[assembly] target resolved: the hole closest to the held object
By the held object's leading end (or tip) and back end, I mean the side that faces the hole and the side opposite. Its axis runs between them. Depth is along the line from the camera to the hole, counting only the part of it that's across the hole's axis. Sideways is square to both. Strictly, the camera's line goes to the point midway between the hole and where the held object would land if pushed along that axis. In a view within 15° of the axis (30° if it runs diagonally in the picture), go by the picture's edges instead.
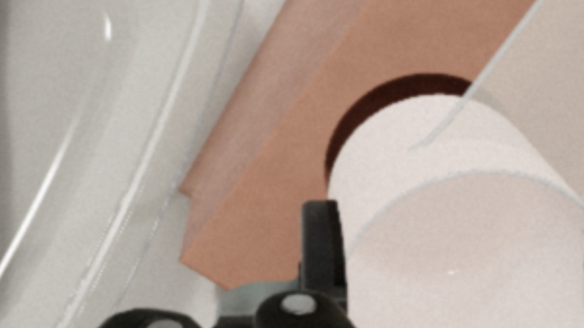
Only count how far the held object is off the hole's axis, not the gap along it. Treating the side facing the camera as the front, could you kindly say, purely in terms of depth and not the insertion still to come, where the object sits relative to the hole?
In front of it
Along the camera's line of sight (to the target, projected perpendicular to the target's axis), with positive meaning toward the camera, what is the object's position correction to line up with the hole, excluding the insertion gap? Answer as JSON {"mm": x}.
{"mm": -3.6}
